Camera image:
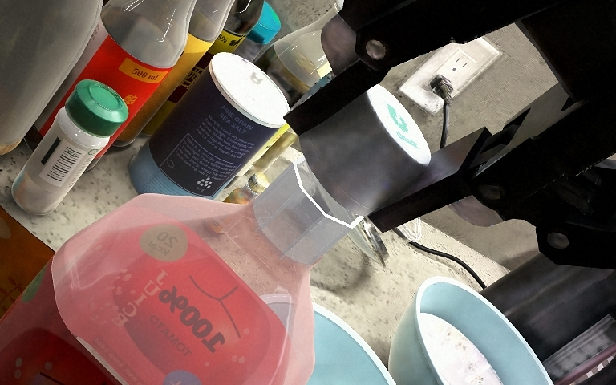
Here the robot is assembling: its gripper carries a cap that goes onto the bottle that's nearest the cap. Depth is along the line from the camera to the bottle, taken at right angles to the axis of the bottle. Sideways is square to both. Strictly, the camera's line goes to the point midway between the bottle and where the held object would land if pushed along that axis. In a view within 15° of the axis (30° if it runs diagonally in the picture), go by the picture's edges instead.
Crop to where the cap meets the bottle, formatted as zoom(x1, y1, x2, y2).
zoom(230, 90, 410, 270)
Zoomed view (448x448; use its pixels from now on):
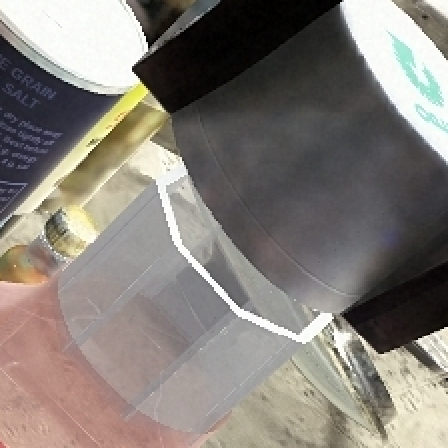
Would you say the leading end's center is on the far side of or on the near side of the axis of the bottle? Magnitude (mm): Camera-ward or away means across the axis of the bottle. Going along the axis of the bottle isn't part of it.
3.9 mm to the far side
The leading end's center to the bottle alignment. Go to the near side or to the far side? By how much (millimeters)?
3.9 mm to the near side
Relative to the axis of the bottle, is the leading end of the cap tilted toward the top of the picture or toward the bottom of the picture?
up
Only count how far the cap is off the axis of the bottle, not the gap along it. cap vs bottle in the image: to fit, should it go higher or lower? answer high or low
low
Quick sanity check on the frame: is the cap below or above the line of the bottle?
Above
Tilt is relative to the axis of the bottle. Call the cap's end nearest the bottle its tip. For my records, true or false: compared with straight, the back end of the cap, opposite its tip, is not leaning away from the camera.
False
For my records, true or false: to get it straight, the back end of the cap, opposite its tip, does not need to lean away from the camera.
True
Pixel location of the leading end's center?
[265, 197]
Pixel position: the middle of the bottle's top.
[246, 250]
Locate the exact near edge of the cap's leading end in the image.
[224, 235]
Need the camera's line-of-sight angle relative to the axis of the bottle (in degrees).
65
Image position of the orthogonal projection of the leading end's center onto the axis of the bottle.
[273, 225]
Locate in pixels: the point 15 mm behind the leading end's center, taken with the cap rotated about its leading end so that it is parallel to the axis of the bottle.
[353, 113]
